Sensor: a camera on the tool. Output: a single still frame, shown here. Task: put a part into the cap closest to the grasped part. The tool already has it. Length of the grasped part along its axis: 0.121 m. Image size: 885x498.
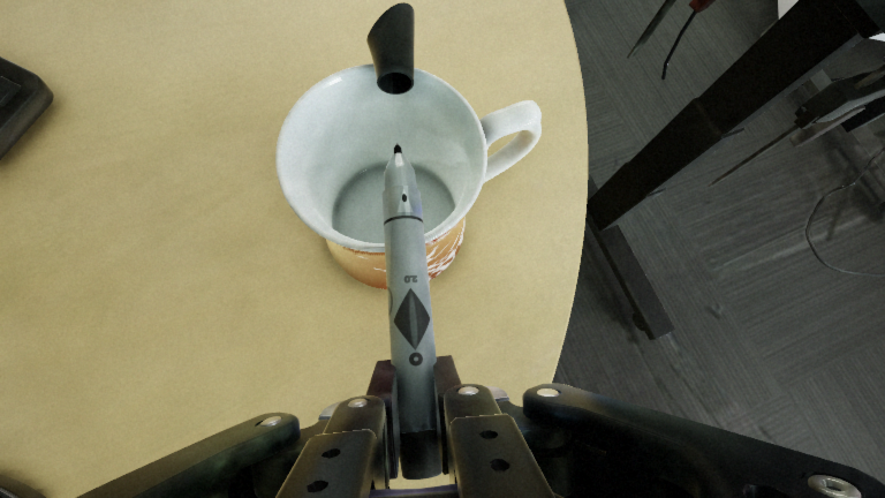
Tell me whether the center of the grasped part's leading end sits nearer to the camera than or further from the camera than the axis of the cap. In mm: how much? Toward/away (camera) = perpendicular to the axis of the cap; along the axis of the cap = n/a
2.6 mm nearer
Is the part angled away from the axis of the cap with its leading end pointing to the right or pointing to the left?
Left
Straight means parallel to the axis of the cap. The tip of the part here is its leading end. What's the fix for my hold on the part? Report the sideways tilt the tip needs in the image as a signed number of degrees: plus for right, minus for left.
3°
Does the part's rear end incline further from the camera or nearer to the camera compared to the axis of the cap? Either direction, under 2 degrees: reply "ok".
Nearer
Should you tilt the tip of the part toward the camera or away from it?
toward
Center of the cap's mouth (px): x=395, y=83
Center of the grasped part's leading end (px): x=397, y=142
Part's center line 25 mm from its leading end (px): x=401, y=196
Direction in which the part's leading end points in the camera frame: [-0.10, -0.94, 0.34]
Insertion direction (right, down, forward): [-0.05, -0.96, 0.26]
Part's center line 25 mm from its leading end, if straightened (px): x=398, y=199
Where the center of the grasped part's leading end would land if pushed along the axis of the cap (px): x=395, y=79
